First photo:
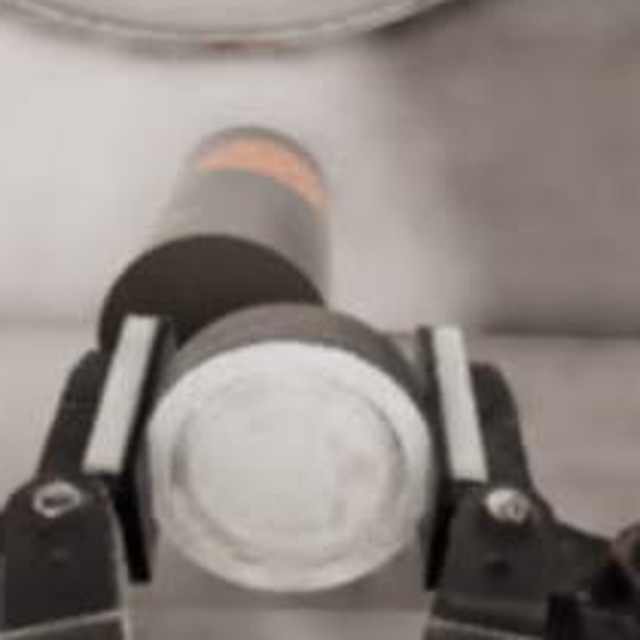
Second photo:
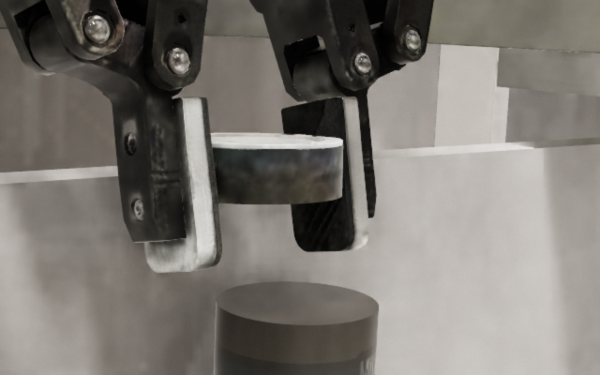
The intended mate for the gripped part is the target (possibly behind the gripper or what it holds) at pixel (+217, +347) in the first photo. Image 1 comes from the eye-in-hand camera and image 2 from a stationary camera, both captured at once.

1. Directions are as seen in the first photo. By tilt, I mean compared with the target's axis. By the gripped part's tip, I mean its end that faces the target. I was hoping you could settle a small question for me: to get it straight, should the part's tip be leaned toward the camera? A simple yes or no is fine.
No

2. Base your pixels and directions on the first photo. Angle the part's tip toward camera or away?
away

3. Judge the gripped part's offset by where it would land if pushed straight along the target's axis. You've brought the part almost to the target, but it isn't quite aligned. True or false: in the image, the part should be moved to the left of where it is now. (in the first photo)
True

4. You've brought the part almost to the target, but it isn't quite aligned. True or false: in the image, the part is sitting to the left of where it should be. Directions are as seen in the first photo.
False
